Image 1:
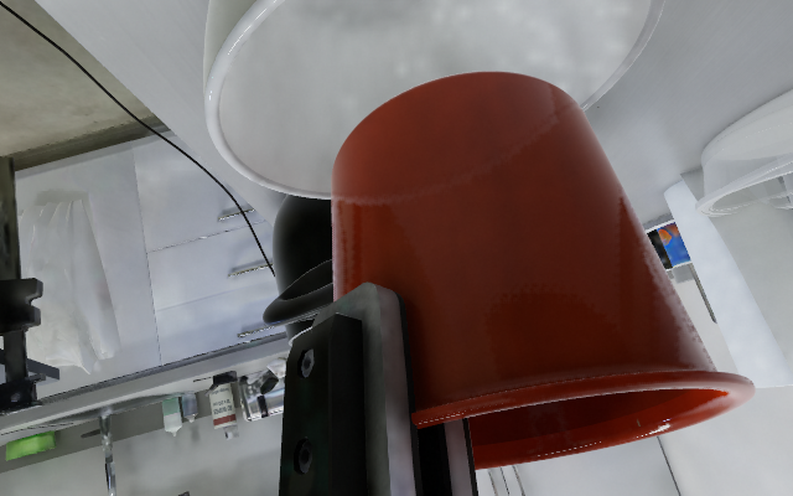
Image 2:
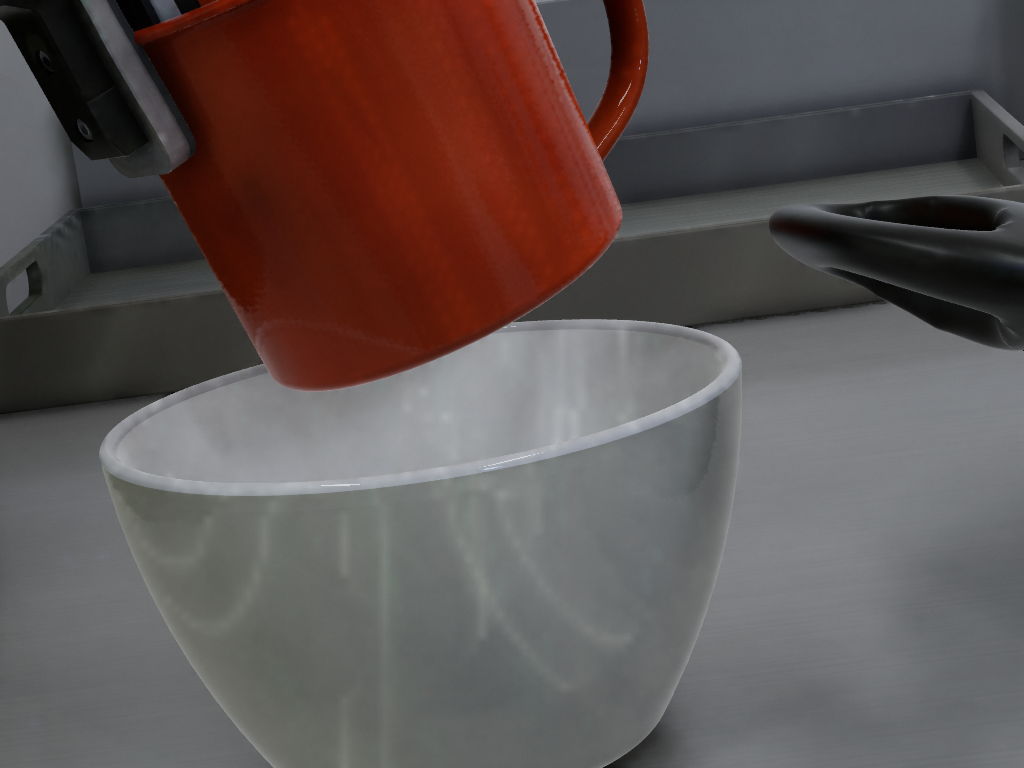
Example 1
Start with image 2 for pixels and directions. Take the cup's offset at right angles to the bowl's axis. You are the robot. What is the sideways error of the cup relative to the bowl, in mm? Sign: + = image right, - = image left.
+9.1 mm

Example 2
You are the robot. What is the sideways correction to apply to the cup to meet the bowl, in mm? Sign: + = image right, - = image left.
-9.1 mm

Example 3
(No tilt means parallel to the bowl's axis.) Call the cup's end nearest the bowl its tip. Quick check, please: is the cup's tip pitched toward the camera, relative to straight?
No

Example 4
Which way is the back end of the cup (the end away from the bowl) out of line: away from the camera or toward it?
Toward it

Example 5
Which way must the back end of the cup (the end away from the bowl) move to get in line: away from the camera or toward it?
Away from the camera

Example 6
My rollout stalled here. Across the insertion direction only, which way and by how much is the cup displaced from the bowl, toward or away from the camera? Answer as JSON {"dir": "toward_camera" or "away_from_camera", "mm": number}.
{"dir": "away_from_camera", "mm": 1.1}

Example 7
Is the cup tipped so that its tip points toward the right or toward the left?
Its tip points toward the right.
